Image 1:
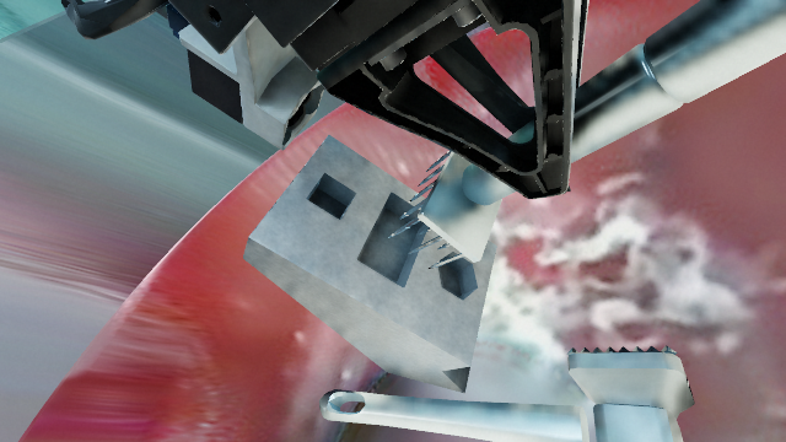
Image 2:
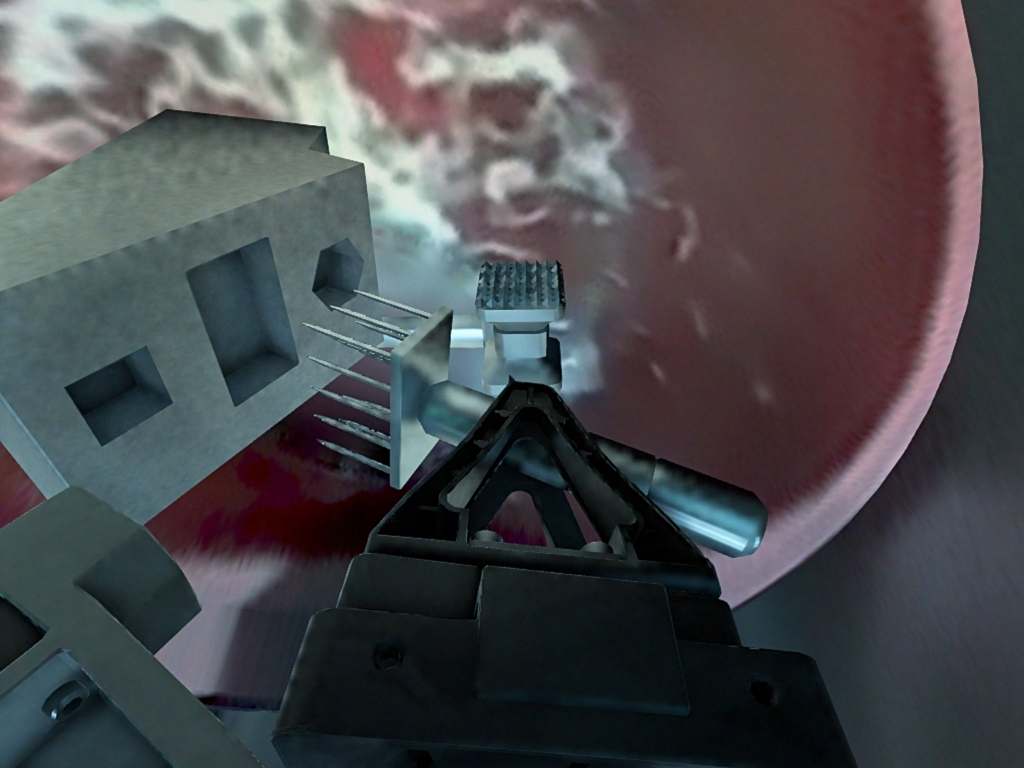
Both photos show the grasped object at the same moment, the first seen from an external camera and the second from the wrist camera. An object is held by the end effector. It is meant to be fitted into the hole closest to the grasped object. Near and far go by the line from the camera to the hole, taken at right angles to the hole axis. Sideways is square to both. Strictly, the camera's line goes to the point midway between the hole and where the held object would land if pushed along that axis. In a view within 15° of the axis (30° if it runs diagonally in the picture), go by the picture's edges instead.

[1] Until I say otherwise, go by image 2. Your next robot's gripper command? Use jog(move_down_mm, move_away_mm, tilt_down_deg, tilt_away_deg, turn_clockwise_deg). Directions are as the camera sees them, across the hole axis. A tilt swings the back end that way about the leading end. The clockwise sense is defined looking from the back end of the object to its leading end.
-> jog(-2.6, -4.2, 1, -6, -3)
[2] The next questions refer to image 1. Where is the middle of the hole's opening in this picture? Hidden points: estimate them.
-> [397, 236]
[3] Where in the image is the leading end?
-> [427, 217]
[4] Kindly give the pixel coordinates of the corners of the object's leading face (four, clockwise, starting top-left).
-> [425, 170], [460, 199], [428, 269], [387, 238]
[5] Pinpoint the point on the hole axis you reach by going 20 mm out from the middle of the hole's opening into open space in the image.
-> [414, 222]
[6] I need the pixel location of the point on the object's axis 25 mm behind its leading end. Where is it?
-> [459, 197]
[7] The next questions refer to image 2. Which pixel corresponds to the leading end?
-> [334, 367]
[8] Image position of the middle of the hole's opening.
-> [251, 324]
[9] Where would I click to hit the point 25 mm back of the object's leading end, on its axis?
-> [401, 393]
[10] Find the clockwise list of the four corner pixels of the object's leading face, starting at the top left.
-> [302, 322], [354, 289], [359, 400], [316, 441]
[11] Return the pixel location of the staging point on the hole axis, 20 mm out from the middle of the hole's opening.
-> [295, 342]
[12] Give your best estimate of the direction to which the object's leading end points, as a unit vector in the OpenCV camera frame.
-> [-0.92, -0.33, 0.21]
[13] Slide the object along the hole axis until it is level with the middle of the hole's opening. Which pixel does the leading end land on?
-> [256, 335]
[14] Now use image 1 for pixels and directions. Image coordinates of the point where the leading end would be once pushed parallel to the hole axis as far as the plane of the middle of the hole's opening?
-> [395, 244]
